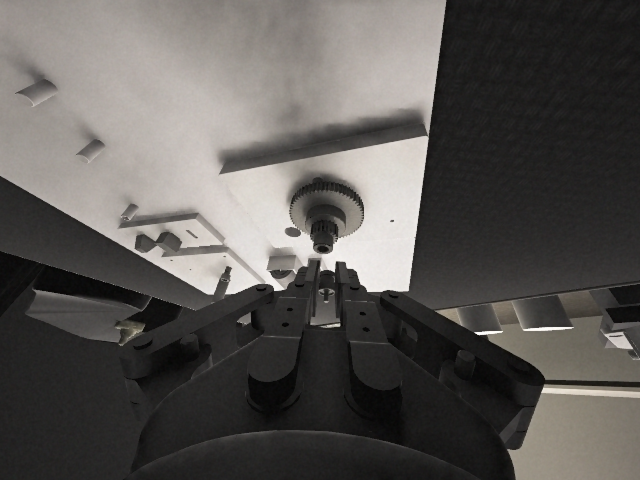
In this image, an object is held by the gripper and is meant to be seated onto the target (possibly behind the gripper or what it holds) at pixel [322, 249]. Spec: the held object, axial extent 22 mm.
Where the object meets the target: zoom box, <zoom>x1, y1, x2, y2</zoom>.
<zoom>280, 220, 390, 330</zoom>
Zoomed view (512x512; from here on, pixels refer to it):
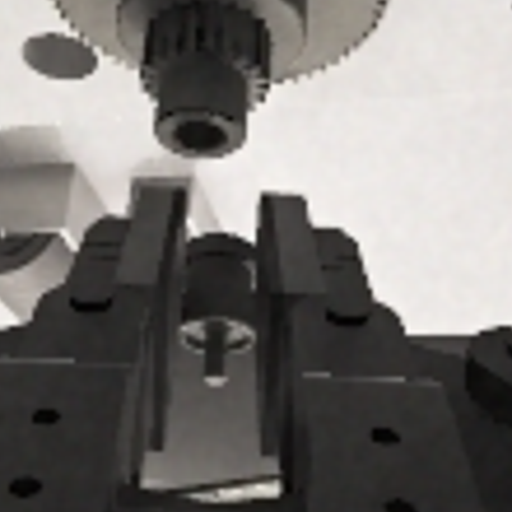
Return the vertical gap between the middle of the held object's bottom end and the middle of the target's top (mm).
16.1
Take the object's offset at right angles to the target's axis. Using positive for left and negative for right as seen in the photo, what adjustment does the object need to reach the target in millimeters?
+5.1 mm
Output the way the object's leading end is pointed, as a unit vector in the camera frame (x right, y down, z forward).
[0.07, -0.77, 0.63]
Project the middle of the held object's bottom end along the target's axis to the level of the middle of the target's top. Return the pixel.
[227, 168]
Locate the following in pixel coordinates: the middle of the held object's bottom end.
[220, 253]
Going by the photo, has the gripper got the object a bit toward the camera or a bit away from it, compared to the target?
A bit away from the camera, 9.2 mm.
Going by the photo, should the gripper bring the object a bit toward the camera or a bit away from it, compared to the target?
A bit toward the camera, 9.2 mm.
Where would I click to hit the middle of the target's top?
[199, 136]
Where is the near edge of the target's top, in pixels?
[201, 110]
